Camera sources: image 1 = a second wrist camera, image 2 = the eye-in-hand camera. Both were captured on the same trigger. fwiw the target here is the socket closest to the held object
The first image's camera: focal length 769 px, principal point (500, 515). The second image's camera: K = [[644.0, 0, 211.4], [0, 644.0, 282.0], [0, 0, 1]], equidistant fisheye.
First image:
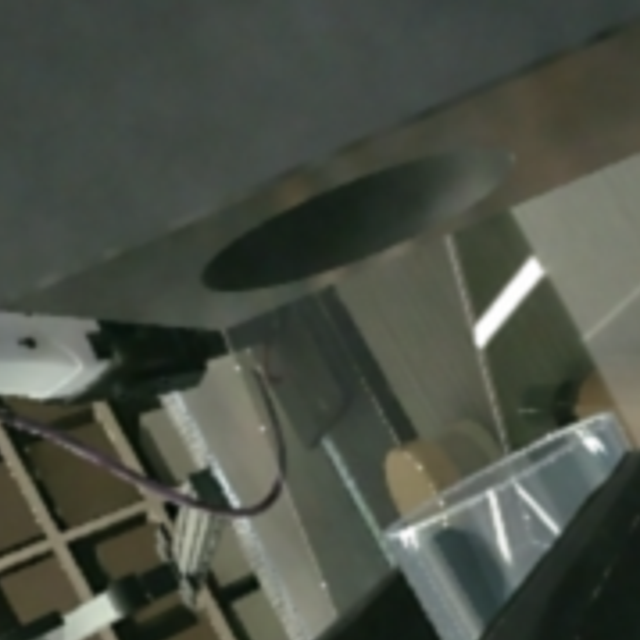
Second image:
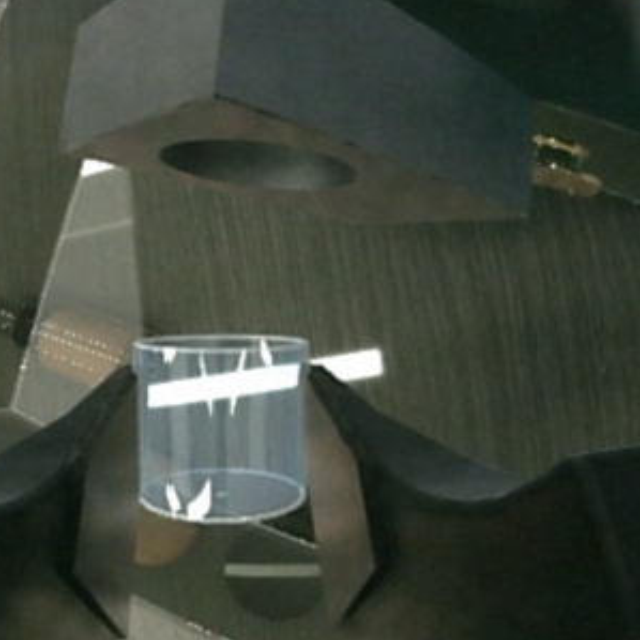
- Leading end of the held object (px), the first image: (496, 472)
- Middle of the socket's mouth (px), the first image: (361, 227)
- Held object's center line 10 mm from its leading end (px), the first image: (527, 530)
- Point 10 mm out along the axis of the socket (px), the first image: (393, 302)
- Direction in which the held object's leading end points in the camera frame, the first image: [-0.47, -0.87, -0.13]
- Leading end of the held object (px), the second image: (220, 341)
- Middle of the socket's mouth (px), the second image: (258, 167)
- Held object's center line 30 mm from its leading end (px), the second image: (221, 473)
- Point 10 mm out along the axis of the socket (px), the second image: (253, 215)
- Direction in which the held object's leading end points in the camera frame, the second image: [0.00, -1.00, 0.01]
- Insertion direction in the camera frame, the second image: [0.11, -0.99, 0.04]
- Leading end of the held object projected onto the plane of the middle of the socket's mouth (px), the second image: (239, 176)
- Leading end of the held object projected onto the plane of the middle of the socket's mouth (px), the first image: (397, 230)
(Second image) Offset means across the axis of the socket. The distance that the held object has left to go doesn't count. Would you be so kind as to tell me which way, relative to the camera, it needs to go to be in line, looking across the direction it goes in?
Toward the camera
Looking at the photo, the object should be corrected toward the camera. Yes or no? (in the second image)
Yes
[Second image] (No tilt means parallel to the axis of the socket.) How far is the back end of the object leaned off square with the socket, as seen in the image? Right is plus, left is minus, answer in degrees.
7°
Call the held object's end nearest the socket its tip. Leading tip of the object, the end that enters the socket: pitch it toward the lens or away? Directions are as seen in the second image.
Away
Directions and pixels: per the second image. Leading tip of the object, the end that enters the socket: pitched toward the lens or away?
Toward the lens
